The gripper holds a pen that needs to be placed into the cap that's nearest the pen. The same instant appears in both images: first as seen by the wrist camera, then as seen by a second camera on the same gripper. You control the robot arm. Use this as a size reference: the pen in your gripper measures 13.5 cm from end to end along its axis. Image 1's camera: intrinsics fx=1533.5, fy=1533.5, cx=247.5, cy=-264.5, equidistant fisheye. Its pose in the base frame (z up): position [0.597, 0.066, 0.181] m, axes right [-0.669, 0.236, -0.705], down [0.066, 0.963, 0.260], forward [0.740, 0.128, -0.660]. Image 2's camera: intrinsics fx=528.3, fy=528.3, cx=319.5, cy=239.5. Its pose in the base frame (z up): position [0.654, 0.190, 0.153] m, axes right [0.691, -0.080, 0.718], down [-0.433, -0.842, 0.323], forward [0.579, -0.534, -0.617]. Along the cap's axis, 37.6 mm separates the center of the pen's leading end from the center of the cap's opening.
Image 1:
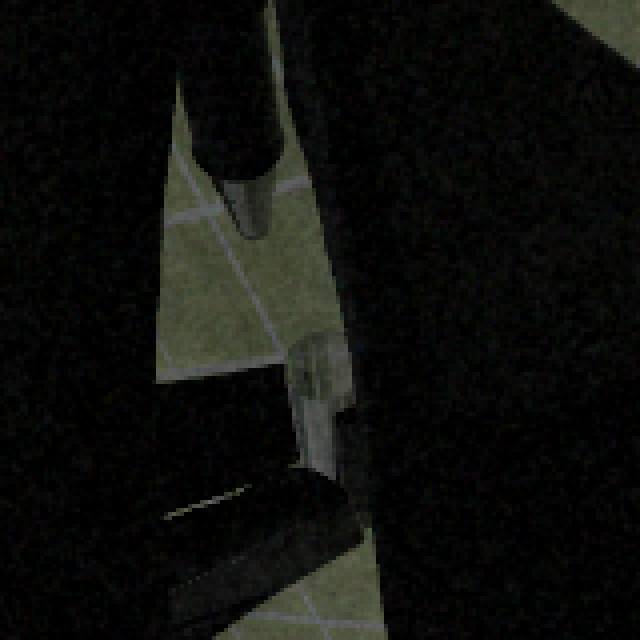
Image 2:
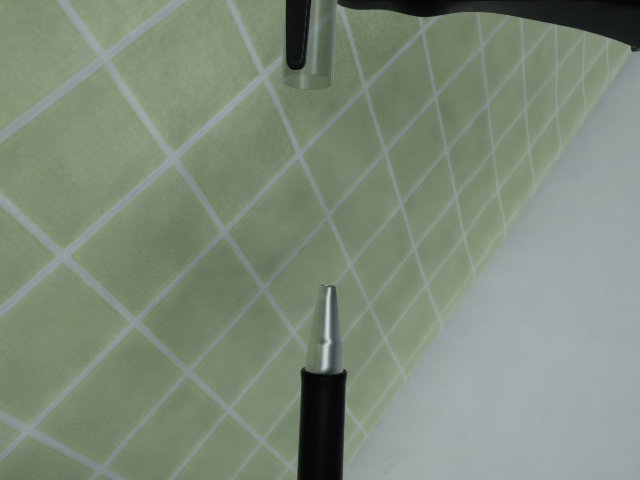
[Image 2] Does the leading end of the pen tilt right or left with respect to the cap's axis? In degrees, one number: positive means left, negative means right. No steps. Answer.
0
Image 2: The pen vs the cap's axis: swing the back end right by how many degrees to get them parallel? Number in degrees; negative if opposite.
0
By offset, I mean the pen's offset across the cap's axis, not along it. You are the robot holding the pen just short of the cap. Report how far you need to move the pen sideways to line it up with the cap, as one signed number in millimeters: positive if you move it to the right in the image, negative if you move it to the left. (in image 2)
-5.4 mm
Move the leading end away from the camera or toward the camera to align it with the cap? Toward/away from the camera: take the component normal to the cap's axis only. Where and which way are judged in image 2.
Away
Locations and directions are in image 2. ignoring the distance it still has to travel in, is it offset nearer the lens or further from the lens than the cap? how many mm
nearer the lens, 2.1 mm
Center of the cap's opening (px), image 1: (325, 365)
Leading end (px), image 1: (254, 228)
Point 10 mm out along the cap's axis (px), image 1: (321, 328)
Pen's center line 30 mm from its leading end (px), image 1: (220, 48)
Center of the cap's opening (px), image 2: (307, 82)
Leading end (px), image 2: (327, 285)
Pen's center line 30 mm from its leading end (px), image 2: (320, 451)
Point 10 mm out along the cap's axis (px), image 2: (305, 135)
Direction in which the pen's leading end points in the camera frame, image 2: [0.04, -1.00, 0.02]
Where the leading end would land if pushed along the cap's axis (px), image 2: (336, 80)
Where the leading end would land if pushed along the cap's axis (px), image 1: (282, 385)
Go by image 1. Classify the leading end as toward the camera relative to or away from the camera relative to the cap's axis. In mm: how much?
Toward, 1.9 mm
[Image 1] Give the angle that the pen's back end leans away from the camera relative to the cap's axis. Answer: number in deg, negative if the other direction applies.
0
